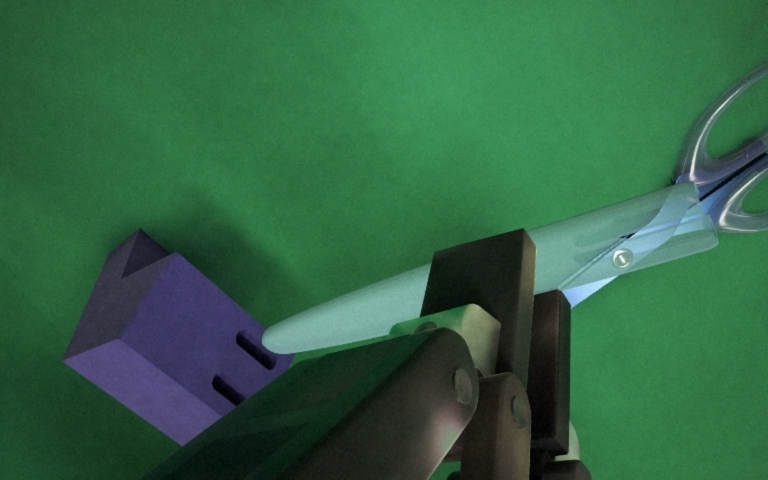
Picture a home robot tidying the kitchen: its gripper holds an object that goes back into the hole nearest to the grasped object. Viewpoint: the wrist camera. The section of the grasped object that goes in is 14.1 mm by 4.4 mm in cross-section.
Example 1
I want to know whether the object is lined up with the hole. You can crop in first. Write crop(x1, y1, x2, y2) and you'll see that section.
crop(210, 220, 420, 430)
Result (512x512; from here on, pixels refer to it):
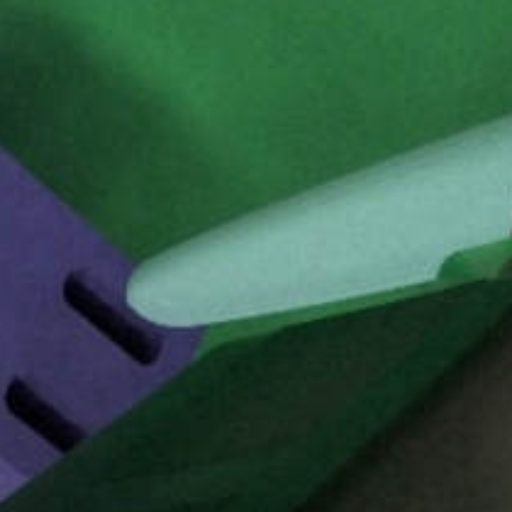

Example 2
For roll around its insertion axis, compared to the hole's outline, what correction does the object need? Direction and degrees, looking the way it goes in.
Clockwise 3.2°

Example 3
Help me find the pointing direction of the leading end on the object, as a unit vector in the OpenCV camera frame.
[-0.82, 0.29, 0.49]

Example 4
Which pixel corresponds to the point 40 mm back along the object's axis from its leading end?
(433, 214)

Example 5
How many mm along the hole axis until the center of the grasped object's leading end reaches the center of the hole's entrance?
4 mm

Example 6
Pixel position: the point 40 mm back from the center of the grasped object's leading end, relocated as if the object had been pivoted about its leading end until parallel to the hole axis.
(393, 224)

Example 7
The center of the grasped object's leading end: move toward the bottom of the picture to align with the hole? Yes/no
yes

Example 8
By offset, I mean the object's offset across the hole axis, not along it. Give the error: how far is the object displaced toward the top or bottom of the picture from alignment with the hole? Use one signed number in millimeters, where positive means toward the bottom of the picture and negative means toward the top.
-1 mm

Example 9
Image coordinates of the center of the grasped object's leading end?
(134, 302)

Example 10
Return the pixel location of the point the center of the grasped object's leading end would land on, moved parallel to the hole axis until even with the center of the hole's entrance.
(112, 309)

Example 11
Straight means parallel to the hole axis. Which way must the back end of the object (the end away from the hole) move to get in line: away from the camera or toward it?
Toward it

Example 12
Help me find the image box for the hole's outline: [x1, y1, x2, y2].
[63, 266, 162, 365]

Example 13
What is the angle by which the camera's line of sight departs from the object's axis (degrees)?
49.2 degrees

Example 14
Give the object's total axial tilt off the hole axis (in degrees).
9.7 degrees
